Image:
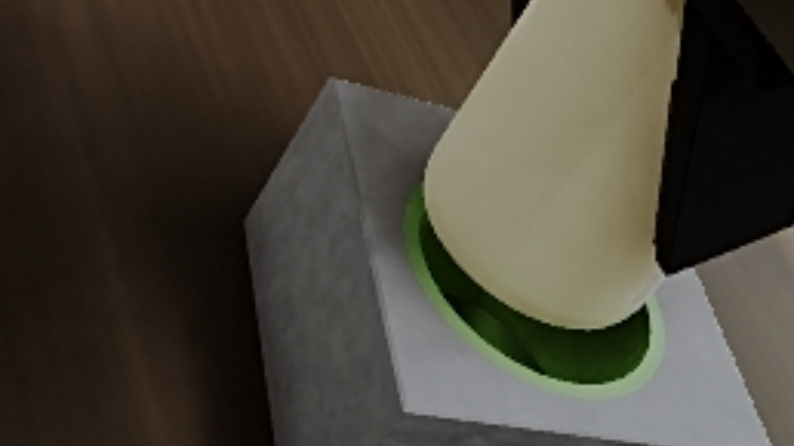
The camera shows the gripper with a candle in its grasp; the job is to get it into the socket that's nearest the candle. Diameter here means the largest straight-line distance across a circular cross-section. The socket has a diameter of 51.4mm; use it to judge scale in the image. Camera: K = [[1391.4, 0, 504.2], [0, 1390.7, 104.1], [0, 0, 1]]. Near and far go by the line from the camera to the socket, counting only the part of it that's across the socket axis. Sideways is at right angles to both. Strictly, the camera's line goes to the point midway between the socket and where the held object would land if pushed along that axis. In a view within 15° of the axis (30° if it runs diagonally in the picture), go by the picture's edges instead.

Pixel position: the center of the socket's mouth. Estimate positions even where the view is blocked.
[538, 274]
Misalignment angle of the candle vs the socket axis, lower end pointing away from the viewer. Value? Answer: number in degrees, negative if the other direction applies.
+1
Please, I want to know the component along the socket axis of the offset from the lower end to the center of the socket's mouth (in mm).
1.8 mm
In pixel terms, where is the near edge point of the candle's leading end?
[484, 294]
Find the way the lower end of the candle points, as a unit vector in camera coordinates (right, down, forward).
[-0.48, 0.71, 0.52]
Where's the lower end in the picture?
[532, 233]
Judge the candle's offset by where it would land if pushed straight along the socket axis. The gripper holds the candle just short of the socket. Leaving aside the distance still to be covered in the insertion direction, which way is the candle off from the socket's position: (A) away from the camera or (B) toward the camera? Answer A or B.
A
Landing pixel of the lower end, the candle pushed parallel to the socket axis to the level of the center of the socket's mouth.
[528, 239]
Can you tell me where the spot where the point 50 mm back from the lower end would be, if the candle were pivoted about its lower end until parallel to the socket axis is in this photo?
[673, 49]
